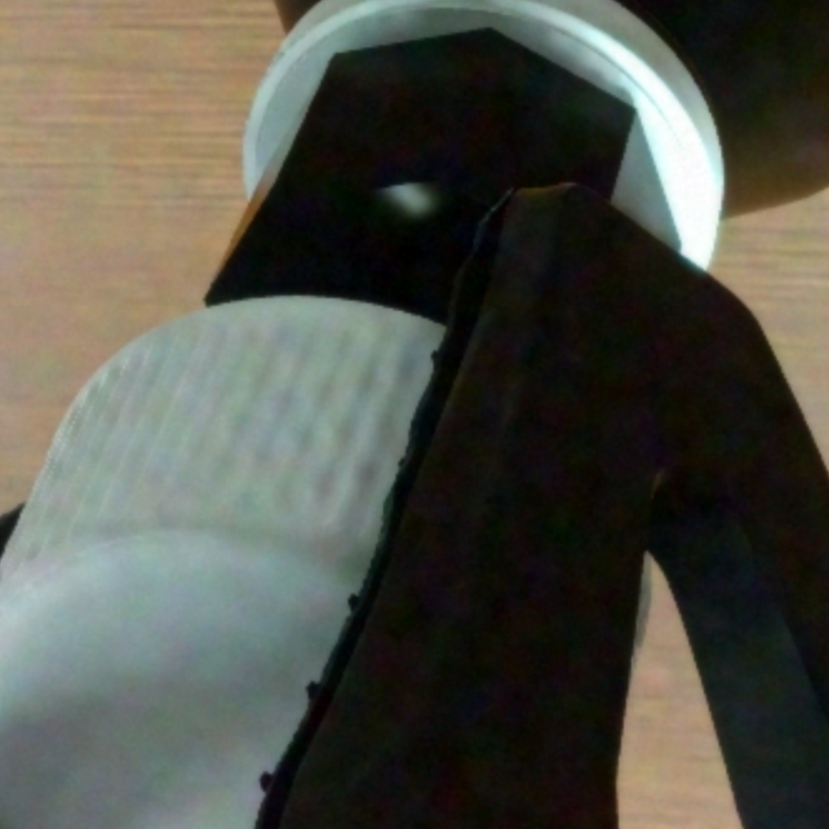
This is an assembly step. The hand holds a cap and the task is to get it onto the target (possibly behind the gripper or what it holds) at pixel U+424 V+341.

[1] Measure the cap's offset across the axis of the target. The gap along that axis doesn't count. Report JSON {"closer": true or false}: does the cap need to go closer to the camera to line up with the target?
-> {"closer": false}
